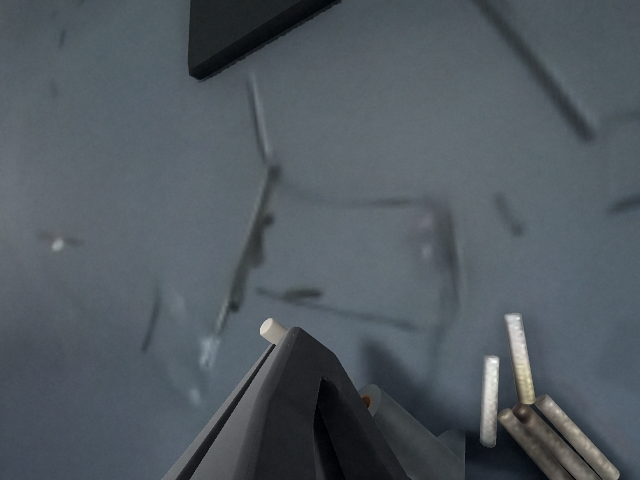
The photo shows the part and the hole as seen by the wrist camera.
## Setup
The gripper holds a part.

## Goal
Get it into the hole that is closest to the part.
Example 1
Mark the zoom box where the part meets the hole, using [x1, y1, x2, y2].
[260, 280, 460, 480]
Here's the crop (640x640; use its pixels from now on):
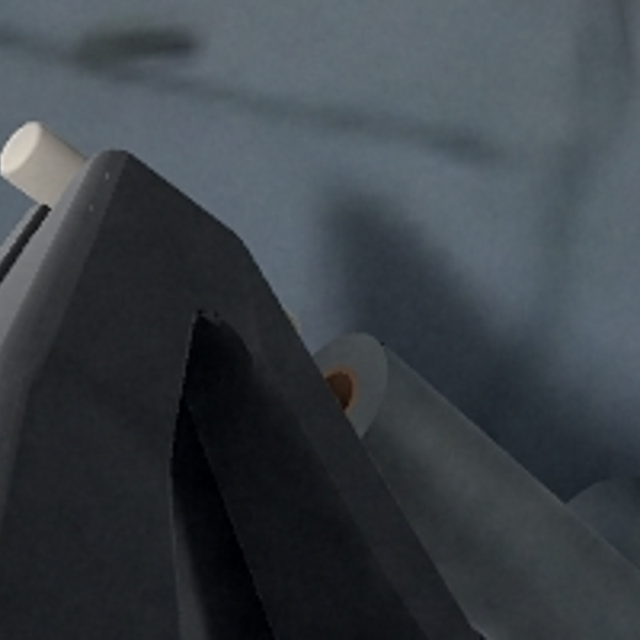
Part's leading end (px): (283, 344)
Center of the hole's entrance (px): (328, 401)
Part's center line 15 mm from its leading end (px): (147, 242)
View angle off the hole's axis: 56°
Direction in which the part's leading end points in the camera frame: [0.70, 0.63, 0.34]
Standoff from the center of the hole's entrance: 12.6 mm
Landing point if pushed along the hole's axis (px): (388, 435)

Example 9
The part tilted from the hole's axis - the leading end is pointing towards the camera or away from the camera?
Away

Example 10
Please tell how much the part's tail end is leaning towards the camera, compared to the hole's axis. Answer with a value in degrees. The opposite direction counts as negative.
5

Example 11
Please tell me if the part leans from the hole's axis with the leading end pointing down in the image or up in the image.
Up

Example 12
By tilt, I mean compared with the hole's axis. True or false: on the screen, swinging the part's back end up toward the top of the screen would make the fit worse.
False

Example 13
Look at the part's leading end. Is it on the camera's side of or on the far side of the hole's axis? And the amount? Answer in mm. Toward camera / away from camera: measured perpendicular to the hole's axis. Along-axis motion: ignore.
9.4 mm to the camera's side

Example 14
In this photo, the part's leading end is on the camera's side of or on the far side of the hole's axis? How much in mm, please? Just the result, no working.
9.4 mm to the camera's side
